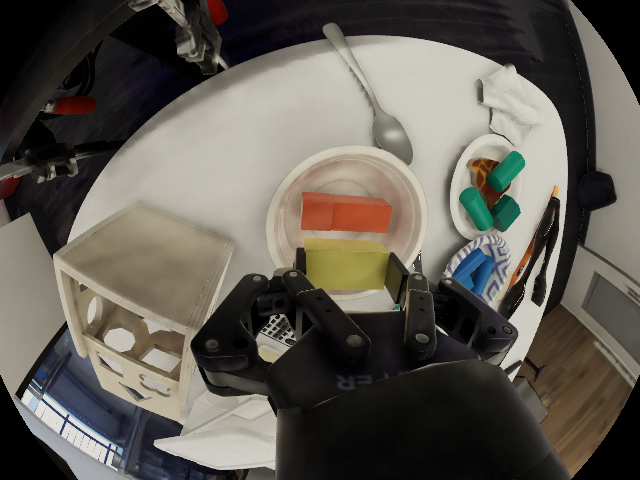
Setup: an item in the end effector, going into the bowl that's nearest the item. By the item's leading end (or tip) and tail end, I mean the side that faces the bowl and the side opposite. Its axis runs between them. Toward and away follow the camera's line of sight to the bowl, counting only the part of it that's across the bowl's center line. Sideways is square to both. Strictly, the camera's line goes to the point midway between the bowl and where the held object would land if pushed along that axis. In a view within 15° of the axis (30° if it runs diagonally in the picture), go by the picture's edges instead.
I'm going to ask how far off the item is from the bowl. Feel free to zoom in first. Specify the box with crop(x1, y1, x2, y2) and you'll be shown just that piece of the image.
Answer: crop(160, 120, 470, 430)
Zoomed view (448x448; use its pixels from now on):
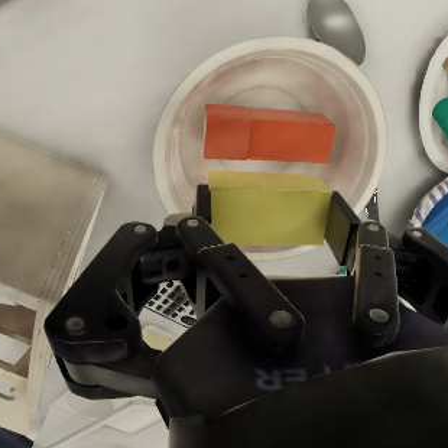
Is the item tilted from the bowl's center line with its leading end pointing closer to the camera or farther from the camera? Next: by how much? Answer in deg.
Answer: farther, 9°
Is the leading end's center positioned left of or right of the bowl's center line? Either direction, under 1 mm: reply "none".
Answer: left
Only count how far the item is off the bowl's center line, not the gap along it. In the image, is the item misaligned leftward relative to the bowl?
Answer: Yes
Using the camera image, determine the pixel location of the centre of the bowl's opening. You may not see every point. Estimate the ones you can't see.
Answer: [279, 162]
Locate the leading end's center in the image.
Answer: [260, 197]
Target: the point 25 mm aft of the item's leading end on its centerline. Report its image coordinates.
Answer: [268, 215]
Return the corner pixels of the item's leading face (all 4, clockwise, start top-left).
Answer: [208, 169], [315, 174], [308, 222], [205, 219]
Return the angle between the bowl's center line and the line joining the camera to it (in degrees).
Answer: 27°
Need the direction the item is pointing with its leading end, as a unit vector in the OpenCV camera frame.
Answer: [-0.07, -0.27, 0.96]
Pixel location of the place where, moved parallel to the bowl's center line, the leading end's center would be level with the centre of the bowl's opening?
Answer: [252, 177]
